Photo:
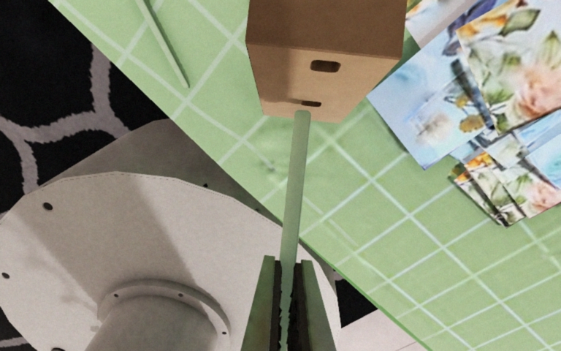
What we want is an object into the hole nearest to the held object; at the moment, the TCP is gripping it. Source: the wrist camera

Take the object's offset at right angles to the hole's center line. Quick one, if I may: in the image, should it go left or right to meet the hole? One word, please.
right
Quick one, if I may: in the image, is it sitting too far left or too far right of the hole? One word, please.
left
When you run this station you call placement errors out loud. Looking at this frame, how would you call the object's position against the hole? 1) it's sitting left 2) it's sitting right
1
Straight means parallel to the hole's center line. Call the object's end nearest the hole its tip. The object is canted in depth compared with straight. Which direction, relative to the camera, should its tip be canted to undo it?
Toward the camera
